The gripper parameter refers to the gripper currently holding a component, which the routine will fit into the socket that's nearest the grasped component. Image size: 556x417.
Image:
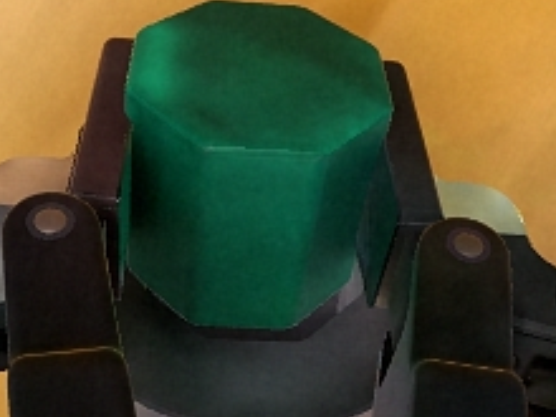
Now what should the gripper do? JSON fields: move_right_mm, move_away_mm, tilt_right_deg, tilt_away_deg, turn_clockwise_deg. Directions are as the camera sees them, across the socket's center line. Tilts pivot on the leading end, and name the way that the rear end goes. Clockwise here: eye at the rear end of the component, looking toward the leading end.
{"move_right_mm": 2.3, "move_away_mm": 1.6, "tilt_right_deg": -1, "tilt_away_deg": 1, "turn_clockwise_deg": 0}
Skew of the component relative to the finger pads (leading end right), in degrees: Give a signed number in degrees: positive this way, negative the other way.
1
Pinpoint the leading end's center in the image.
(239, 243)
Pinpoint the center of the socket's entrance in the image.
(251, 254)
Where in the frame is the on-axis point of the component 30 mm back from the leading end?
(255, 107)
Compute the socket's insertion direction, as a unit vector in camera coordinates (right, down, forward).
[-0.12, 0.86, 0.49]
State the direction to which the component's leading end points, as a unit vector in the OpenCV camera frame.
[-0.13, 0.85, 0.50]
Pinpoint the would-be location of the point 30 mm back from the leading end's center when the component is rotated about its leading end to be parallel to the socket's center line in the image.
(253, 105)
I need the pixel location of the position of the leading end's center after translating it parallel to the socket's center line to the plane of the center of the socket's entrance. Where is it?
(237, 259)
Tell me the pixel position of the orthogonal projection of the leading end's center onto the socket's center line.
(253, 238)
